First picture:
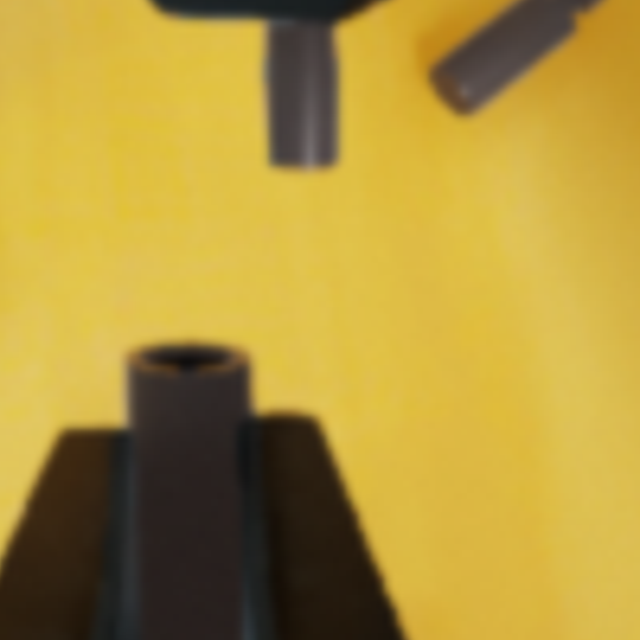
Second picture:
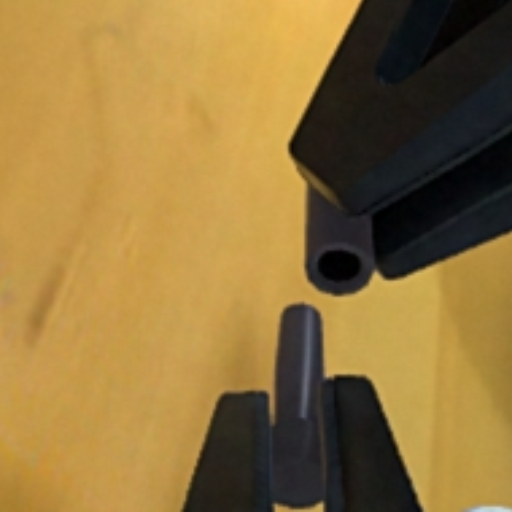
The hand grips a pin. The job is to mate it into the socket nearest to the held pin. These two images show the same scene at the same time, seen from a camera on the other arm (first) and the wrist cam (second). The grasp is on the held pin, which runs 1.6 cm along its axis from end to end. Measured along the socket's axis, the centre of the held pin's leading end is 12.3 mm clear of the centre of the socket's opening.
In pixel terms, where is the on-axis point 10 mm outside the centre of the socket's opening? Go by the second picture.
(340, 348)
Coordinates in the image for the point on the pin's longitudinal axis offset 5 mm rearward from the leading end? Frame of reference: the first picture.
(301, 91)
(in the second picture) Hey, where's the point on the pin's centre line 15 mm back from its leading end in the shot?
(296, 472)
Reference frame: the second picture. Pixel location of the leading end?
(300, 318)
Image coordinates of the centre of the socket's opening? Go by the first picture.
(187, 356)
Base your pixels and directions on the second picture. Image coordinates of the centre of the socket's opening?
(338, 269)
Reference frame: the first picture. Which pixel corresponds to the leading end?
(303, 166)
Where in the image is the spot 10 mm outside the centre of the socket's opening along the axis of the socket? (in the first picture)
(184, 203)
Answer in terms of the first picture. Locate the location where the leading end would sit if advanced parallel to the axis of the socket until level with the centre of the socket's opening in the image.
(309, 353)
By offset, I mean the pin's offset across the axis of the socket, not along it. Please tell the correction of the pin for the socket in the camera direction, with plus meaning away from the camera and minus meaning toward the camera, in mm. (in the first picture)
-1.1 mm
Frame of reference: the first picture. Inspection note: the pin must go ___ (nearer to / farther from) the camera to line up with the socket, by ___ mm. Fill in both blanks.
Nearer to, 1.1 mm
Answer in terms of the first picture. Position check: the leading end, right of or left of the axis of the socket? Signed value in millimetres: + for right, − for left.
8.1
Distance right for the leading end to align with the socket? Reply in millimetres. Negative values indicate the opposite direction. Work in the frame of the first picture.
-8.1
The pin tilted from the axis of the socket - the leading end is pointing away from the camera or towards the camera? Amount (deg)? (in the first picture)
Towards, 0.2 degrees
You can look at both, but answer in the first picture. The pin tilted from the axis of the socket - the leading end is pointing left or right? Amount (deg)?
Right, 0.1 degrees
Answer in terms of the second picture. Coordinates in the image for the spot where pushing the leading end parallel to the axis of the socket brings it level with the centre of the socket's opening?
(303, 224)
